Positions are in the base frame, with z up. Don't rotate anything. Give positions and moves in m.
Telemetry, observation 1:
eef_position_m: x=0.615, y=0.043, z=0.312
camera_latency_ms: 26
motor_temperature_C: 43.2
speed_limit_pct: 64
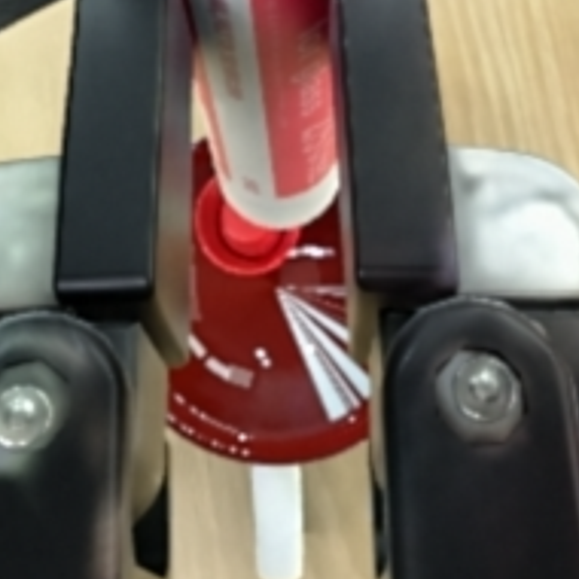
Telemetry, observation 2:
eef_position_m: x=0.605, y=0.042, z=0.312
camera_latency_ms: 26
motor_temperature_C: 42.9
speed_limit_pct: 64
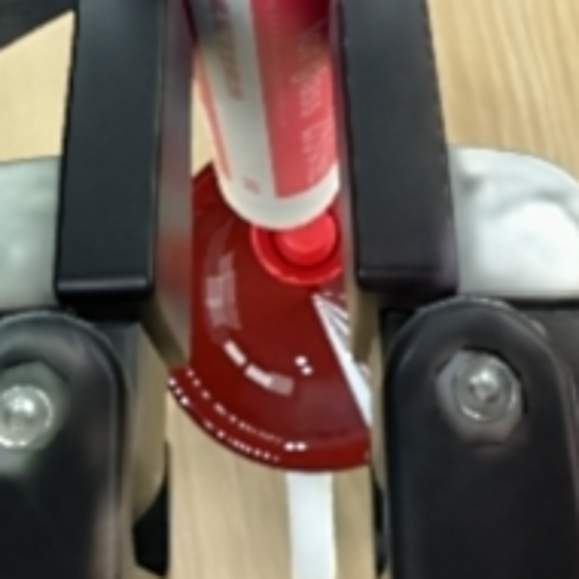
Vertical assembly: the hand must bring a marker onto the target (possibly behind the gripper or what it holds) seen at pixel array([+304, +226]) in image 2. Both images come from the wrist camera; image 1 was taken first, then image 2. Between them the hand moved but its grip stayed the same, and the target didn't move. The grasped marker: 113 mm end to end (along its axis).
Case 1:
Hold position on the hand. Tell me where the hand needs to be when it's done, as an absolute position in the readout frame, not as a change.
x=0.605, y=0.042, z=0.312
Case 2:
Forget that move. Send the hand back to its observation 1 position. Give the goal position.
x=0.615, y=0.043, z=0.312
